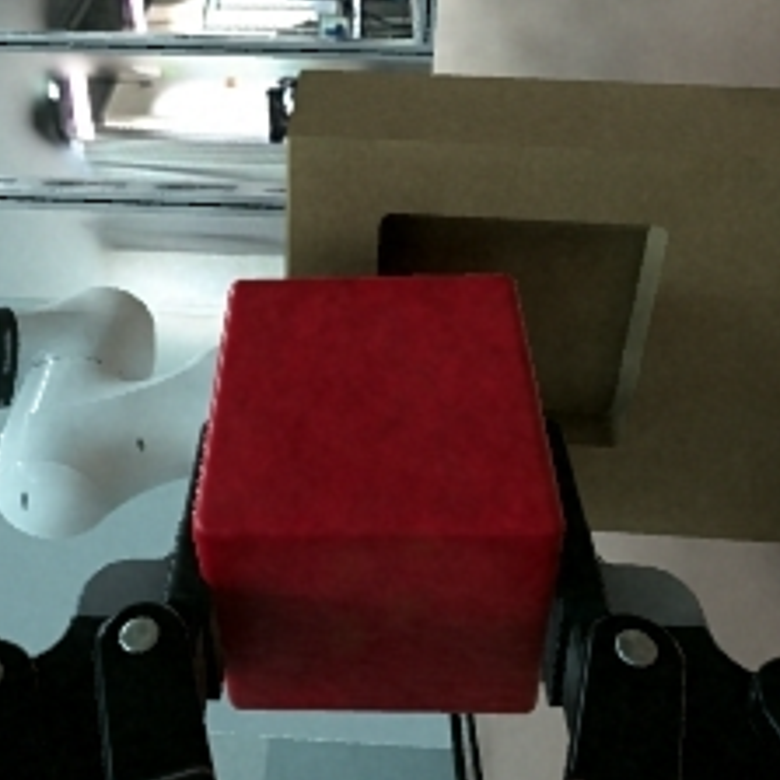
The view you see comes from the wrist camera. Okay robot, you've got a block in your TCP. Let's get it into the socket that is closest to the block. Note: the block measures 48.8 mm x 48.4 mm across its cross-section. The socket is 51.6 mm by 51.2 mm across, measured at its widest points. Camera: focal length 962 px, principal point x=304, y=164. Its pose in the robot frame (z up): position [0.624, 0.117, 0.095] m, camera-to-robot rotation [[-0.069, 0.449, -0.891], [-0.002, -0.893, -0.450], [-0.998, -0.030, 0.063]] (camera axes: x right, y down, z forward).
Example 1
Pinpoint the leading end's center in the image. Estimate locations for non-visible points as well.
x=373, y=371
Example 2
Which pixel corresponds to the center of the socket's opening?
x=507, y=336
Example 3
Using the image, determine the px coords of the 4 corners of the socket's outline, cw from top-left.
x=380, y=212, x=670, y=226, x=622, y=448, x=366, y=432
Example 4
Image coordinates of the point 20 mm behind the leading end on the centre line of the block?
x=375, y=461
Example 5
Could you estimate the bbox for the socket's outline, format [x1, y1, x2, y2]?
[366, 212, 670, 448]
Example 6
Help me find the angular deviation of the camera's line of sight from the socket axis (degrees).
37
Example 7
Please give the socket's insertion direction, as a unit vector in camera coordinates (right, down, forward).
[0.07, -0.45, 0.89]
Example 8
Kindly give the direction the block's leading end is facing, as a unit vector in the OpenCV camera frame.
[0.04, -0.58, 0.82]
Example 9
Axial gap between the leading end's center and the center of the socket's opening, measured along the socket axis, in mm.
10 mm
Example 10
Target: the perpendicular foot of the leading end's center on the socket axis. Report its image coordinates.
x=514, y=369
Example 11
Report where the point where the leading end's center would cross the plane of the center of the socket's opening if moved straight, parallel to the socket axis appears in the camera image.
x=373, y=338
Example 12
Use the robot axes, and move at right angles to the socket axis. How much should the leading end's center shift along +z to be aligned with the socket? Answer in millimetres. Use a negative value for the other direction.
-25
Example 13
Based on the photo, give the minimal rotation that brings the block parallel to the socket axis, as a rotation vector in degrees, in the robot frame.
[0, -1, 8]
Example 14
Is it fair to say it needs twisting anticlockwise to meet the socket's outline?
No
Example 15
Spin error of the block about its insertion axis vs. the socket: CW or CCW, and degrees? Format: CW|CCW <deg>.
CCW 4
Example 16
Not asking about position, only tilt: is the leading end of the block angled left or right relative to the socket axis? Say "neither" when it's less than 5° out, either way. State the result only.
neither
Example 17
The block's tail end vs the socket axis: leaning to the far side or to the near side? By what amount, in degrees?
9° to the far side
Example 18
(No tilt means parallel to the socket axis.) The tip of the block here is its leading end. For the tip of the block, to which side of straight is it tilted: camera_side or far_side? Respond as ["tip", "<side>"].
["tip", "camera_side"]
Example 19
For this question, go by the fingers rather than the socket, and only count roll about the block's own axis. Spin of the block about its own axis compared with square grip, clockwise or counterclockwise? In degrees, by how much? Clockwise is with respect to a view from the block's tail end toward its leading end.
1° counterclockwise
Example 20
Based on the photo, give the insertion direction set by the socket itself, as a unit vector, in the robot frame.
[-1.00, 0.00, 0.00]
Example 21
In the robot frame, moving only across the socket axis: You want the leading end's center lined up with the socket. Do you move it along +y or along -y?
+y
